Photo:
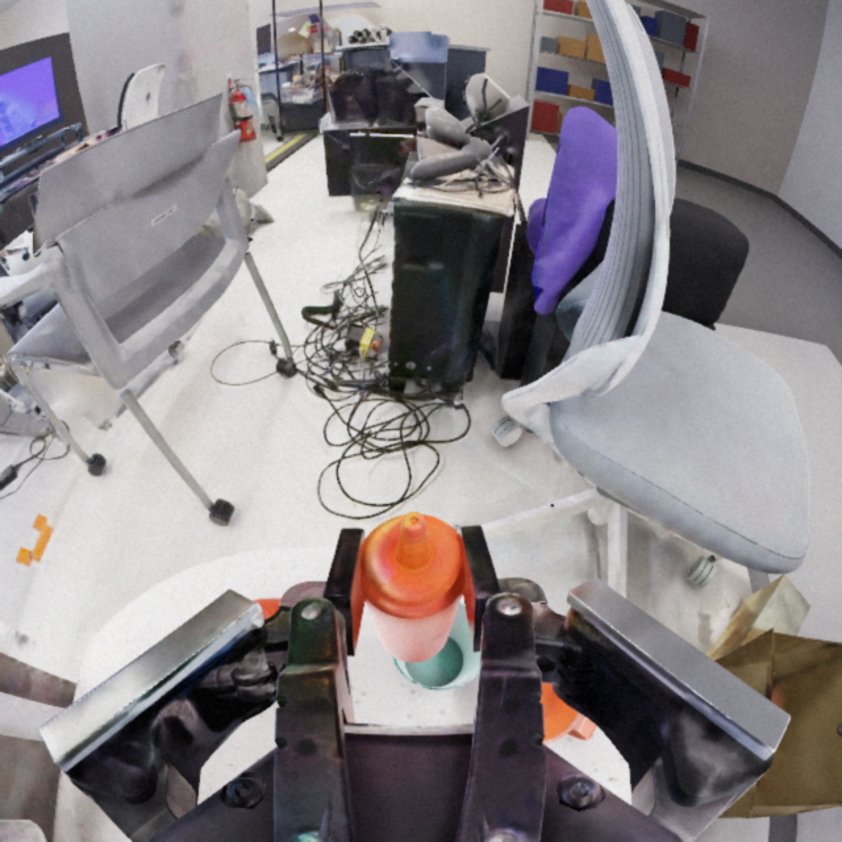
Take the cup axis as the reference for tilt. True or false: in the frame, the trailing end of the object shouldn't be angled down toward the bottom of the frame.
True

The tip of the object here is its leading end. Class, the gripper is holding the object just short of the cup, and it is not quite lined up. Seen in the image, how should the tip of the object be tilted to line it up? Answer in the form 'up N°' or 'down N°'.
down 3°

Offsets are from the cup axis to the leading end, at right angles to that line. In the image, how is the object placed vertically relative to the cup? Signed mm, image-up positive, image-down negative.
+6.7 mm

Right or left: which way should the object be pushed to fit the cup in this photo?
It should be pushed to the right.
